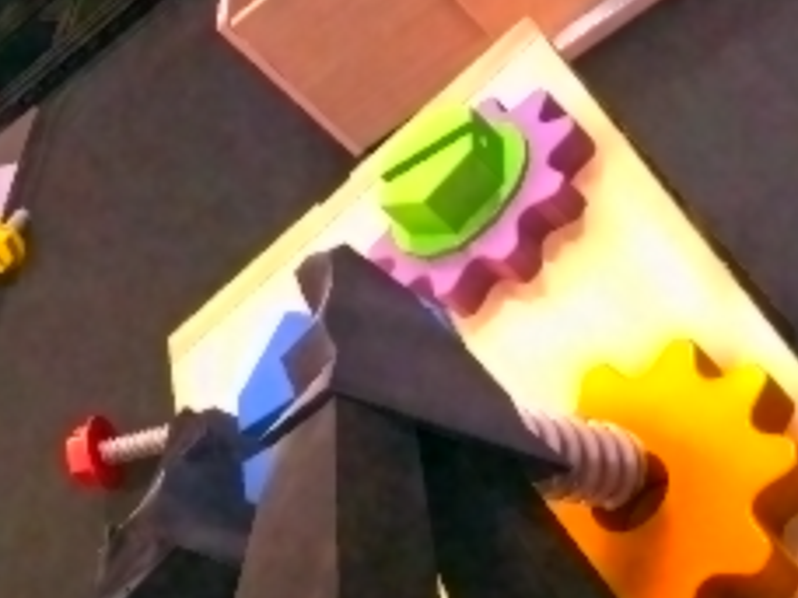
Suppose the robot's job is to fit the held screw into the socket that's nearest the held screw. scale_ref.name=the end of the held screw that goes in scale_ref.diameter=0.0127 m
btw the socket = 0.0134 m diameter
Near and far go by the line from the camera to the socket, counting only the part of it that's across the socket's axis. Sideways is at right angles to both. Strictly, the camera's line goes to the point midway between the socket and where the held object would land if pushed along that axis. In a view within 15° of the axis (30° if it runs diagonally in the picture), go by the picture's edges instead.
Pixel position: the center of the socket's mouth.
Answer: [628, 491]
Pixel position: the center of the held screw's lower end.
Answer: [620, 464]
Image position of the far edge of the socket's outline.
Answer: [603, 469]
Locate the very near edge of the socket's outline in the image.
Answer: [654, 513]
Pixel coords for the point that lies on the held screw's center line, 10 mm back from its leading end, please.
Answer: [575, 456]
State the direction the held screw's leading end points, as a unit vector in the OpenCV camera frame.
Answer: [0.75, 0.17, 0.64]
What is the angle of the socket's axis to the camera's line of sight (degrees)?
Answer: 43°
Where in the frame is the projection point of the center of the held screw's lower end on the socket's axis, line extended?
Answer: [613, 479]
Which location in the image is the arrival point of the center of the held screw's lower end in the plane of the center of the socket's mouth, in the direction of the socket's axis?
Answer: [634, 476]
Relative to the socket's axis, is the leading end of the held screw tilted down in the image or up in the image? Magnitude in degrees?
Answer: Up, 20°
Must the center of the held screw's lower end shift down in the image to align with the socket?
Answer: Yes
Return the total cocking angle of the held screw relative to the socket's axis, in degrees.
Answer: 22°
